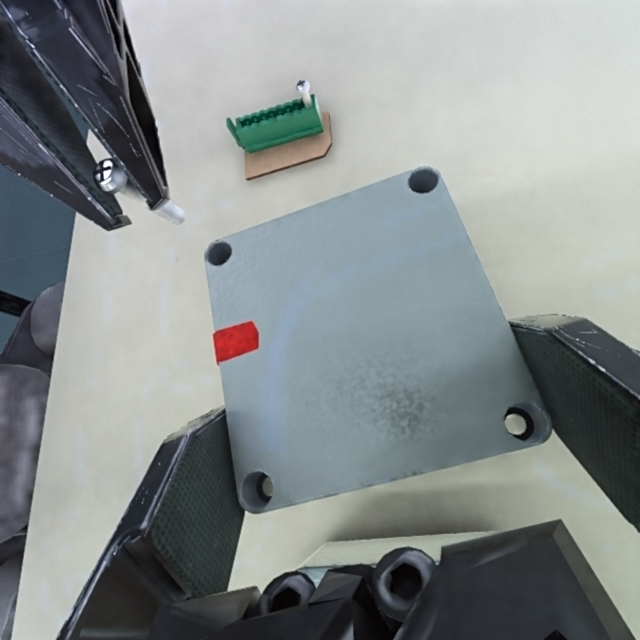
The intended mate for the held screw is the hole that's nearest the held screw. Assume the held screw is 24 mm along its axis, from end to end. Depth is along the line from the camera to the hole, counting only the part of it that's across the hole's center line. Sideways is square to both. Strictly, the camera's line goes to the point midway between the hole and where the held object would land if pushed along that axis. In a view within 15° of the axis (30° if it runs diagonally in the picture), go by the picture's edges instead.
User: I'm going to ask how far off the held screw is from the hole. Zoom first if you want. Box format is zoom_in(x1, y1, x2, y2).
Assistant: zoom_in(60, 100, 290, 330)
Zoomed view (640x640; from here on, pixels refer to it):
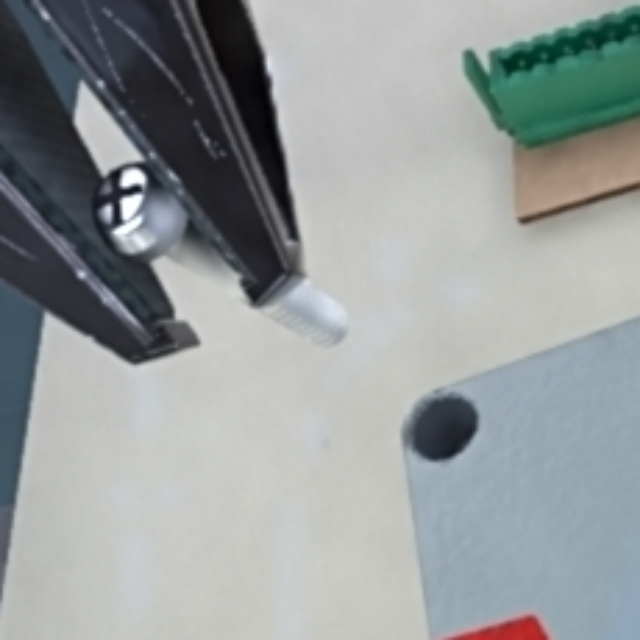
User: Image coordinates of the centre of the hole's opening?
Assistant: (443, 426)
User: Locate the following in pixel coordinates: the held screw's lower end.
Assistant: (334, 328)
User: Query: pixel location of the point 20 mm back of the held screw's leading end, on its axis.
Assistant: (161, 223)
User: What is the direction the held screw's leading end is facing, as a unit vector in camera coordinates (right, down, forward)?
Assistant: [0.29, 0.13, 0.95]
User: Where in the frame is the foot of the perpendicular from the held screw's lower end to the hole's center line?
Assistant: (331, 325)
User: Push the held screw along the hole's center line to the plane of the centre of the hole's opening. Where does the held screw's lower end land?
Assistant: (445, 429)
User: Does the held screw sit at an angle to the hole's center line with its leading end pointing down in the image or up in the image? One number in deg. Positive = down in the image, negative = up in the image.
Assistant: -8
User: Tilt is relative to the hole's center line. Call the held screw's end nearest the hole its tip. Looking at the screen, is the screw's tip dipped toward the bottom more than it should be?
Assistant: No
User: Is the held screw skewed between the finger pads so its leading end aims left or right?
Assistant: right
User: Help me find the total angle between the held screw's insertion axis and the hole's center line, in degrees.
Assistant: 9°
